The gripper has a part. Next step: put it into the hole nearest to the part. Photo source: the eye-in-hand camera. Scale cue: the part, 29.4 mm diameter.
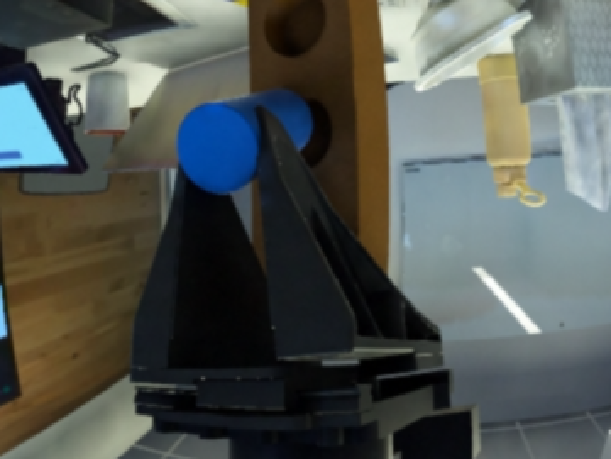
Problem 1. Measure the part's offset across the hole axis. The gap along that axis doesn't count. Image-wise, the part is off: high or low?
High

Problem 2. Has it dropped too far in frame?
No

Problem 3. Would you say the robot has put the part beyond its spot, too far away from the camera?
Yes

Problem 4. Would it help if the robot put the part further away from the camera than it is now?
No

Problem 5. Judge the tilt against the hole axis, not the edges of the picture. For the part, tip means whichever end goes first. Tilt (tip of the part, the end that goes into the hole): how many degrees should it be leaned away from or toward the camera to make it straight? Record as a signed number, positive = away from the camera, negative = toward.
-16°

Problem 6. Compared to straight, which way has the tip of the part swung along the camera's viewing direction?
Away from the camera

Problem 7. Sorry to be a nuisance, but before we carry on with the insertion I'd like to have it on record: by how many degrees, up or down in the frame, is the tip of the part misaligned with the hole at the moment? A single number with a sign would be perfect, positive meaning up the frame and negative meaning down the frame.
+11°
